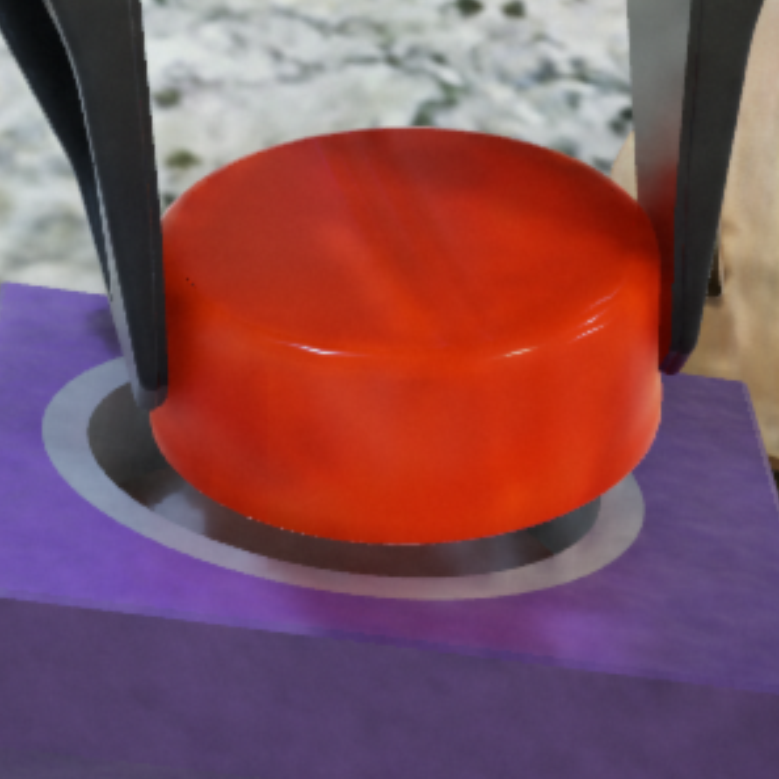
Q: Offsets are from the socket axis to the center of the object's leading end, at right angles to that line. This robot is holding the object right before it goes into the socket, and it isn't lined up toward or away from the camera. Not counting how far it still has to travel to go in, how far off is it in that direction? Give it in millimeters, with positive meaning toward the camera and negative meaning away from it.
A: -2 mm
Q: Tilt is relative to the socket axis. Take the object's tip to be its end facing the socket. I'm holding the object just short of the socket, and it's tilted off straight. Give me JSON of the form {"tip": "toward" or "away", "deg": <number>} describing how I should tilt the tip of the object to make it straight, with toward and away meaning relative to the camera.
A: {"tip": "toward", "deg": 8.6}
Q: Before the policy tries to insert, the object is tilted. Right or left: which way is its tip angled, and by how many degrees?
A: Right, 9.0 degrees
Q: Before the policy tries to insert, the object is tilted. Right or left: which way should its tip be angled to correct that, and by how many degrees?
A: Left, 9.0 degrees
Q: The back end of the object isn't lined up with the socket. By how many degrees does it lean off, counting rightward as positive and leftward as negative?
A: -9.0°
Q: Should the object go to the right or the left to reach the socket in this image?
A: The left
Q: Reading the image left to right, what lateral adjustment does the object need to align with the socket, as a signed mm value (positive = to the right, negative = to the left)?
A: -6 mm
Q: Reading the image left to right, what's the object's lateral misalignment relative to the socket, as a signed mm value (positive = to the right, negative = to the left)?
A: +6 mm
